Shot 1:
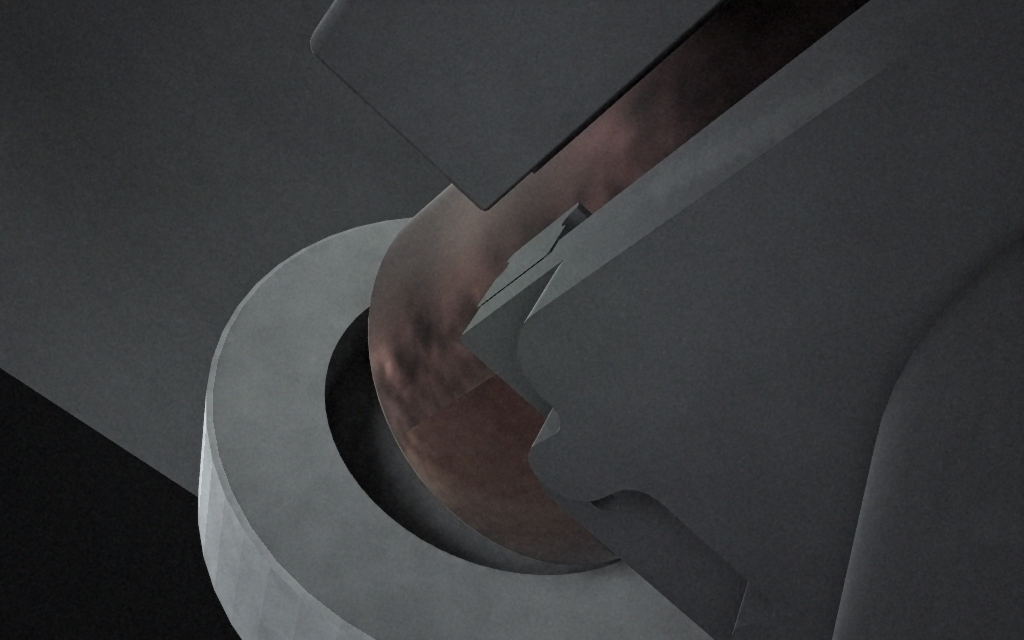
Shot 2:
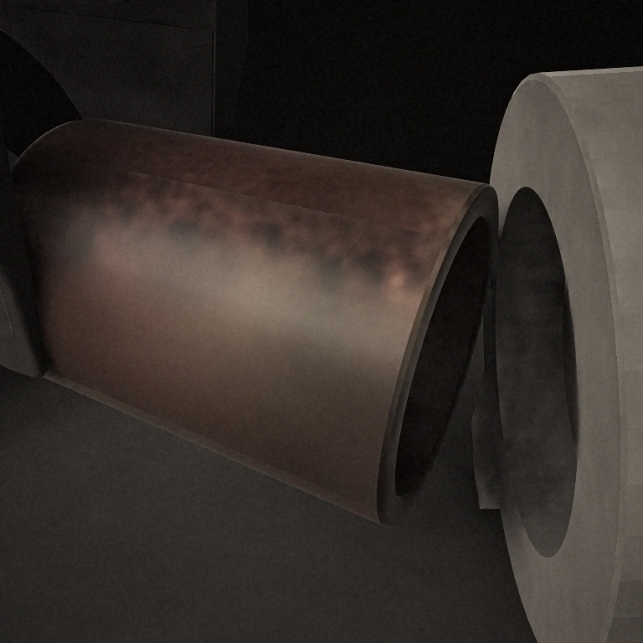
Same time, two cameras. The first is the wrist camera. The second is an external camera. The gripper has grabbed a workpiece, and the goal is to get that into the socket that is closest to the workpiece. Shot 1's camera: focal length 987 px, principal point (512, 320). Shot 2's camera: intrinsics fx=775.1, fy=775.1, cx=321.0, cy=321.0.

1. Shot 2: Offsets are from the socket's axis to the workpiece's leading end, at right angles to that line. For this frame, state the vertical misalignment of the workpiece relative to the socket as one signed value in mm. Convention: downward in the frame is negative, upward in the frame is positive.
+3.2 mm
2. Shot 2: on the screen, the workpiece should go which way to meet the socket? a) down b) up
a
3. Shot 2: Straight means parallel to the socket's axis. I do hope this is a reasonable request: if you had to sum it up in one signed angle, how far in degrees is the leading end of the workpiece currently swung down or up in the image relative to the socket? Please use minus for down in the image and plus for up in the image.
-19°
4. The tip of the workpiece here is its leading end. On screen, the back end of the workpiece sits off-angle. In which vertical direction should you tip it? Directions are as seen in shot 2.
Down
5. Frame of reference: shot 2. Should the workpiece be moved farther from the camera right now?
No
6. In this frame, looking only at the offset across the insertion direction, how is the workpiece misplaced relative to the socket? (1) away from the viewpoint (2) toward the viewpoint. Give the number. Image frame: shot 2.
1
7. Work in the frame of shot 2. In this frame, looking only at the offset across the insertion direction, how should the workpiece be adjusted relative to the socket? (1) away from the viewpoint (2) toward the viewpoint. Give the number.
2
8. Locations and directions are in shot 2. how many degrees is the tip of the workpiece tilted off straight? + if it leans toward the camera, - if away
+16°
